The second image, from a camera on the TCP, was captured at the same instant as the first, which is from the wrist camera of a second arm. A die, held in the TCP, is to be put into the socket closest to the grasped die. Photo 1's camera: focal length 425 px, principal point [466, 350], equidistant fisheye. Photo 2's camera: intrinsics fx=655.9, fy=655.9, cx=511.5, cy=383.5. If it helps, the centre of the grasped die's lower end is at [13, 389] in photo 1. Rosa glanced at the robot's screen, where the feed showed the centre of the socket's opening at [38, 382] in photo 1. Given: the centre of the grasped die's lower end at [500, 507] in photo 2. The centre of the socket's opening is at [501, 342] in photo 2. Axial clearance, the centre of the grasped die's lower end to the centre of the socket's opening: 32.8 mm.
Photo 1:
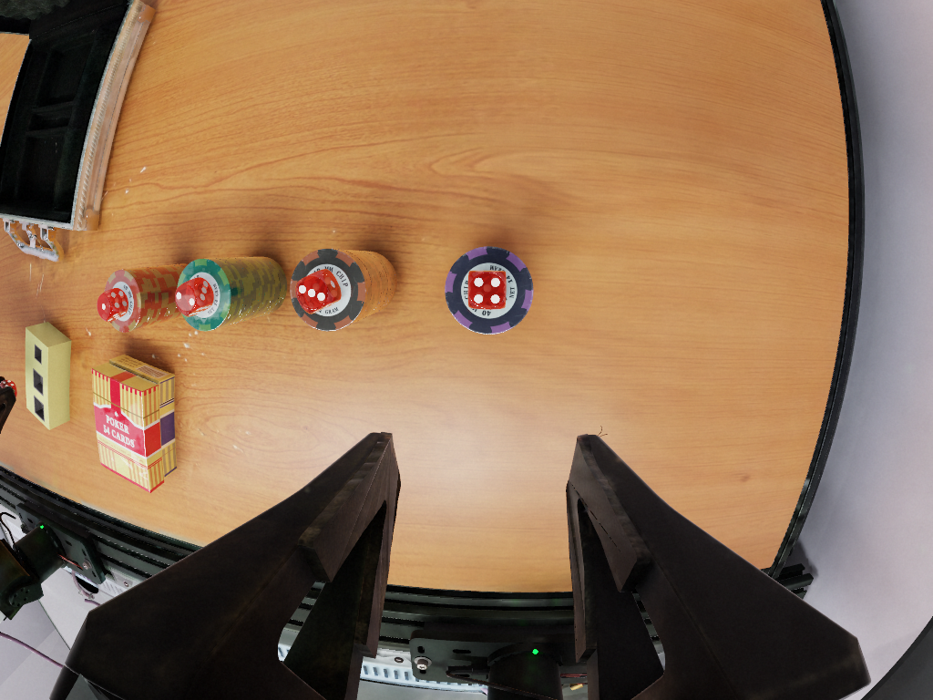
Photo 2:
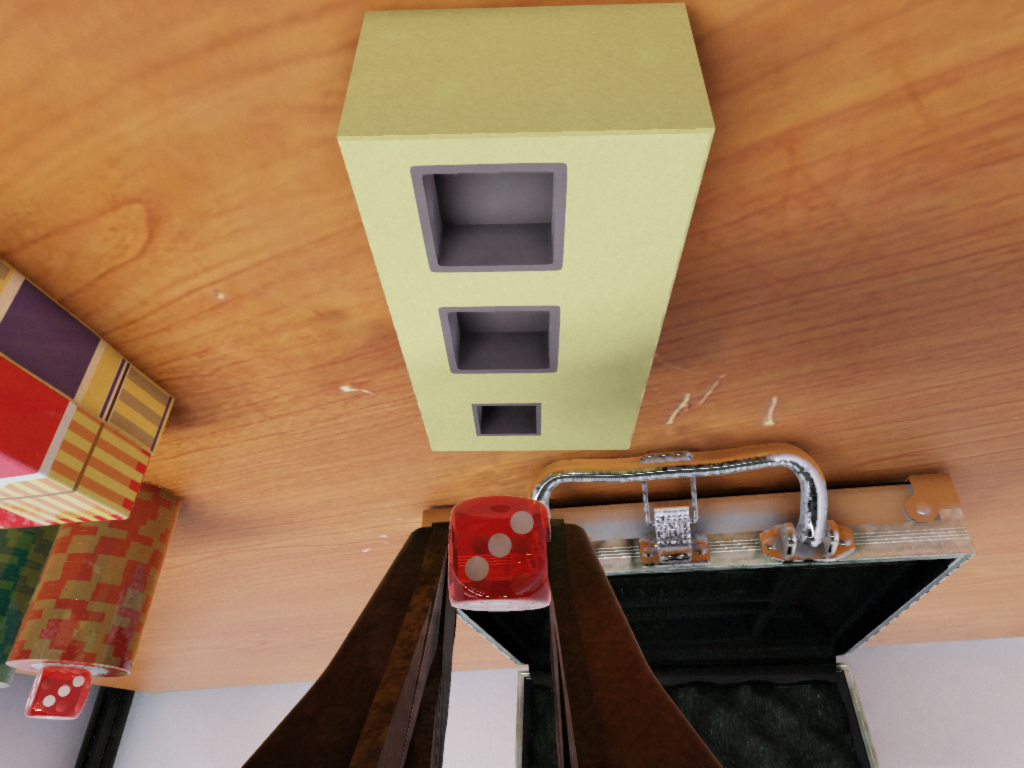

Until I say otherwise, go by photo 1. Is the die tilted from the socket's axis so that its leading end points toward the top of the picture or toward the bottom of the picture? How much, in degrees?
down, 5.9 degrees
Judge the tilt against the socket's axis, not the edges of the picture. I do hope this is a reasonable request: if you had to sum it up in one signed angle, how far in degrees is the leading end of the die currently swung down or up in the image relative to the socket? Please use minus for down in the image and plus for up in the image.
-5.9°
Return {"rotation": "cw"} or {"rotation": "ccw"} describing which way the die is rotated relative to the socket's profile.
{"rotation": "cw"}
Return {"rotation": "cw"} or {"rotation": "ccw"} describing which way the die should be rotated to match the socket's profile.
{"rotation": "ccw"}
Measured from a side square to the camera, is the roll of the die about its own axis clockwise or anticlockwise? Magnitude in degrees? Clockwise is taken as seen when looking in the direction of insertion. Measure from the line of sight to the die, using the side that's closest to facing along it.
Hard to tell from this view: probably between 55.0 degrees clockwise and 27.0 degrees clockwise. I'd look again from closer, or from another side.
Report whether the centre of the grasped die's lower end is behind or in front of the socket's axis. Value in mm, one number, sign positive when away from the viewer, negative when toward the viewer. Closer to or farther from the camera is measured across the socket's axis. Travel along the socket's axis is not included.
-1
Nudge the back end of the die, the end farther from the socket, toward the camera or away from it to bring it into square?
Away from it
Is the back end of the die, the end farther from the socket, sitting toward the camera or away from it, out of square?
Toward the camera
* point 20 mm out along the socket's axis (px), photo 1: [23, 387]
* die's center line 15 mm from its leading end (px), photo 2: [500, 600]
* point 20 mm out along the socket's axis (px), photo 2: [499, 434]
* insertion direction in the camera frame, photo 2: [0.01, -0.85, 0.53]
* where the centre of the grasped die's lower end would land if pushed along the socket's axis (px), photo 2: [503, 347]
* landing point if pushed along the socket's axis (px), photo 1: [37, 380]
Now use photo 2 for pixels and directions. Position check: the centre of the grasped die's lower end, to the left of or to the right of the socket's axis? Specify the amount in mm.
0 mm
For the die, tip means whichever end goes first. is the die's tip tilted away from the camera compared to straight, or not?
no
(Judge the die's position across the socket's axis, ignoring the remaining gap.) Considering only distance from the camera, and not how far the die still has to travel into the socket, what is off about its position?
It is too far from the camera
